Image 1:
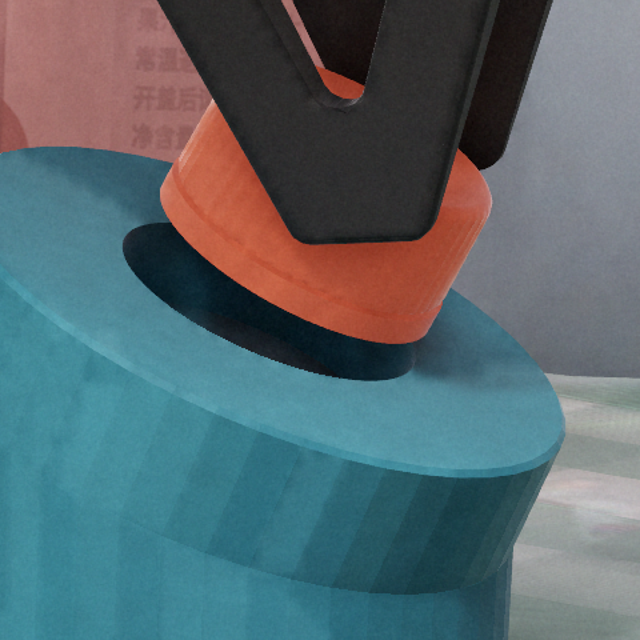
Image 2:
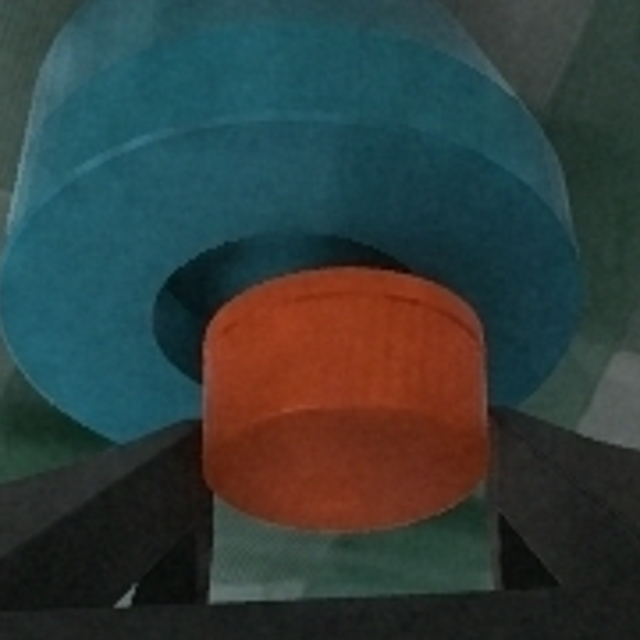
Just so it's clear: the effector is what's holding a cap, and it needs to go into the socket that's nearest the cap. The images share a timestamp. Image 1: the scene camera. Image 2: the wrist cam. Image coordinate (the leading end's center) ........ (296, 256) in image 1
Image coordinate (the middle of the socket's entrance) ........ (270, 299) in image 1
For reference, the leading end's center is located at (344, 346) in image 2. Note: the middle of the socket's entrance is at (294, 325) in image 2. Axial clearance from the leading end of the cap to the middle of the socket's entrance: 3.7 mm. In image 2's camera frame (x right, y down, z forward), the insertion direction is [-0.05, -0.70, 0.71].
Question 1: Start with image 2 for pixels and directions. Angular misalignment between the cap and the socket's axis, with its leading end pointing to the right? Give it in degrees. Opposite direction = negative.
0
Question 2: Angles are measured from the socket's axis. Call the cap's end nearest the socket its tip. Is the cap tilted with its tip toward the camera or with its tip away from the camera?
It's tilted 5° with its tip toward the camera.
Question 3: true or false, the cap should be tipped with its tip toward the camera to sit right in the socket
false
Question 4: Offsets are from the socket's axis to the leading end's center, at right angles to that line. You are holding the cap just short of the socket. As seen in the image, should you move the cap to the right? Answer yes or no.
No
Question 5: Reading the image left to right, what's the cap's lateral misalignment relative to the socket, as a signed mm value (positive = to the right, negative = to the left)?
+6 mm
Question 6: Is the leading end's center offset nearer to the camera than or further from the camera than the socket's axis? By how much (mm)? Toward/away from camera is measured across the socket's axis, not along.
0 mm
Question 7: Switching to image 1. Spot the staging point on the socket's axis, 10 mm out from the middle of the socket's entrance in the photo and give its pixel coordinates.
(306, 219)
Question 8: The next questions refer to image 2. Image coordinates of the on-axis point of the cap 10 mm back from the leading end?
(346, 423)
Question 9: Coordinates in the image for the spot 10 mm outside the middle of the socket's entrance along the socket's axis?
(293, 395)
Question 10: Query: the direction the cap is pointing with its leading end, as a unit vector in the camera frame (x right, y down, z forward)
[-0.05, -0.76, 0.64]
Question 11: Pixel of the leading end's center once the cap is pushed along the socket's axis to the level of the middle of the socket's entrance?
(344, 322)
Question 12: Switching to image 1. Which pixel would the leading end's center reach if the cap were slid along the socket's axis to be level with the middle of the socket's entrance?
(283, 285)
